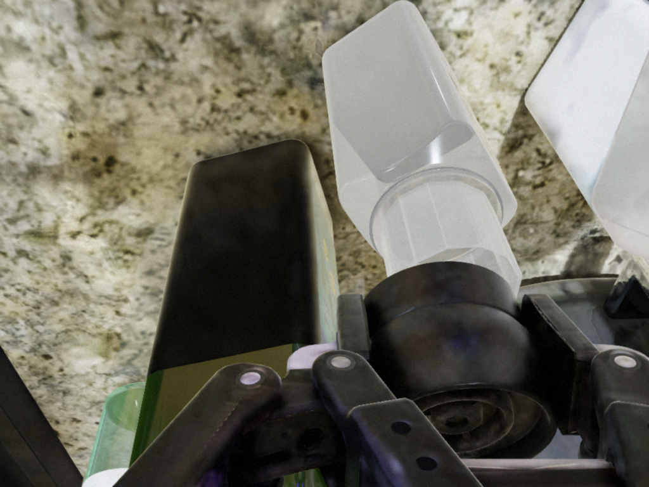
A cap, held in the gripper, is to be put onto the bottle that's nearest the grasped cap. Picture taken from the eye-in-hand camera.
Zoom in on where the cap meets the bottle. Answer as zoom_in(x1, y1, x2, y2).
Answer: zoom_in(220, 120, 580, 480)
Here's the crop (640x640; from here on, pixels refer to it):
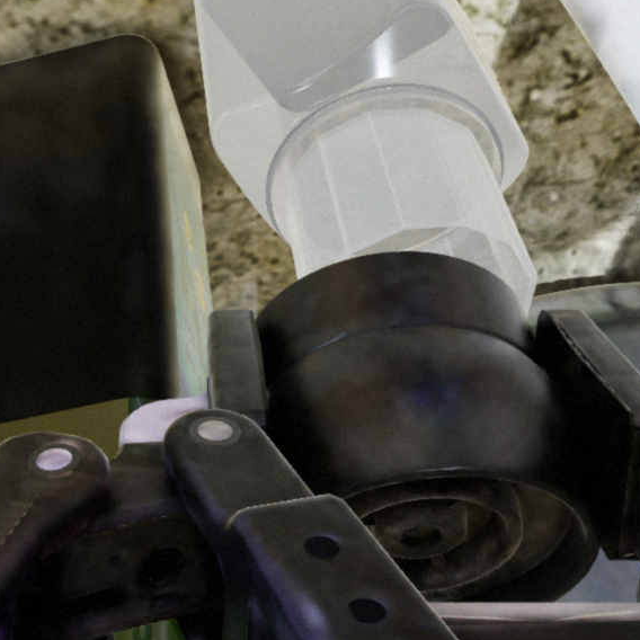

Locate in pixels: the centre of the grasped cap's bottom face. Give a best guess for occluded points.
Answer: (383,350)

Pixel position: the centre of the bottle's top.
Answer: (421,305)

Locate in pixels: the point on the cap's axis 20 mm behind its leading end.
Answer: (404,450)

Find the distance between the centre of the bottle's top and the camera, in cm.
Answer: 19.2 cm

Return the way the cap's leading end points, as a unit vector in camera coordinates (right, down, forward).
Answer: [-0.02, -0.68, 0.73]

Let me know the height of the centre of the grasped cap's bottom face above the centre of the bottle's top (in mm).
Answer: 13

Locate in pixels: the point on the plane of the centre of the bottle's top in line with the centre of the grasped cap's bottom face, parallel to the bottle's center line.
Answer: (369,294)

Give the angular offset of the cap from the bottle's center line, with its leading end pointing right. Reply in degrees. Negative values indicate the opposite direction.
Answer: 2

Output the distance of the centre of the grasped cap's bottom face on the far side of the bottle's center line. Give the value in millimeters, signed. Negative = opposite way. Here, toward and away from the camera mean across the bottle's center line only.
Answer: -6

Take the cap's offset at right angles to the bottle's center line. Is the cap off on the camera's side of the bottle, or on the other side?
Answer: the camera's side

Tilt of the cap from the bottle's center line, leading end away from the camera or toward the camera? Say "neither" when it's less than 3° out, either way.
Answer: neither

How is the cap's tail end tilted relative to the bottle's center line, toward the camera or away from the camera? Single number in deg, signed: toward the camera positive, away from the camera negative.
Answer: 0
